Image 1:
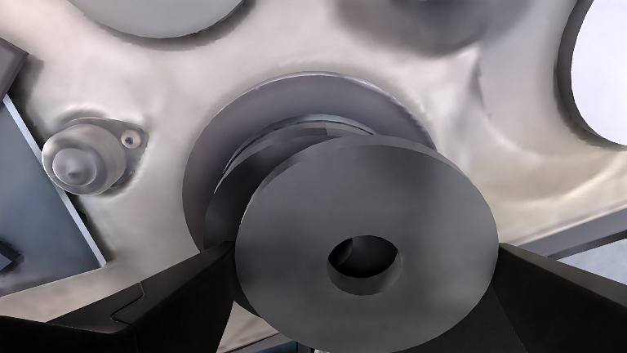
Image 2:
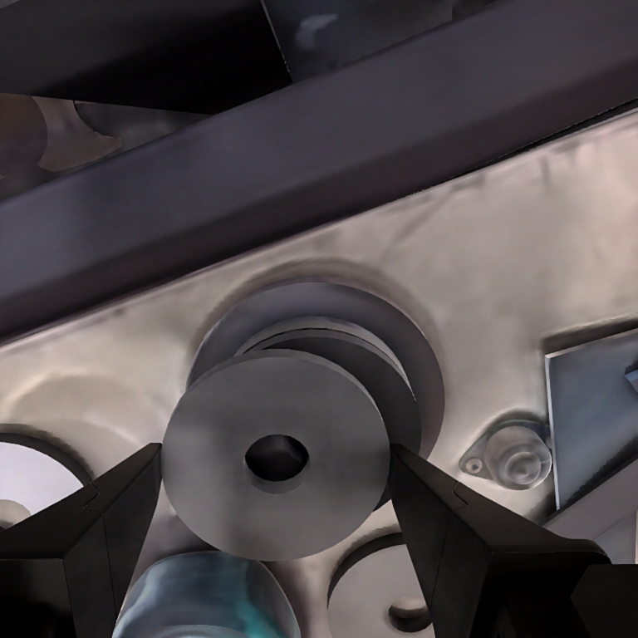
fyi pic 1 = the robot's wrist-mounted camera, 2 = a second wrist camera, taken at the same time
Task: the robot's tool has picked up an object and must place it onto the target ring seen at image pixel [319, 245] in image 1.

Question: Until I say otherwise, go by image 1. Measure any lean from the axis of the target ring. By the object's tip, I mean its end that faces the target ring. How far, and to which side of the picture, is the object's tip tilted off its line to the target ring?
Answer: 4° to the right
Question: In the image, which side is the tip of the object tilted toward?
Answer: Right
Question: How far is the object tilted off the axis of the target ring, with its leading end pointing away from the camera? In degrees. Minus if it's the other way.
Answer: -1
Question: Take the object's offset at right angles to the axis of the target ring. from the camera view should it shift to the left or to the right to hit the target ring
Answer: to the left
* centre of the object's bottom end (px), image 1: (361, 250)
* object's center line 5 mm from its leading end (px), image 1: (363, 260)
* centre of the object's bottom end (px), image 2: (276, 453)
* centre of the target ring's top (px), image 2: (314, 437)
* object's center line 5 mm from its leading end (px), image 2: (277, 460)
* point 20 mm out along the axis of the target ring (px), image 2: (314, 469)
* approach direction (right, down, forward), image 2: [-0.01, -0.31, 0.95]
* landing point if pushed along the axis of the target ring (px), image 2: (277, 442)
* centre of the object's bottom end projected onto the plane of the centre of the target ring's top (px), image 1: (358, 237)
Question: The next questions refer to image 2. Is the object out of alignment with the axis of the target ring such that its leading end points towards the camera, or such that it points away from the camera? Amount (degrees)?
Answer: 1° away
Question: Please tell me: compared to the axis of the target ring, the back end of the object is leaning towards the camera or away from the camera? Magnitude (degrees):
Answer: 1° towards
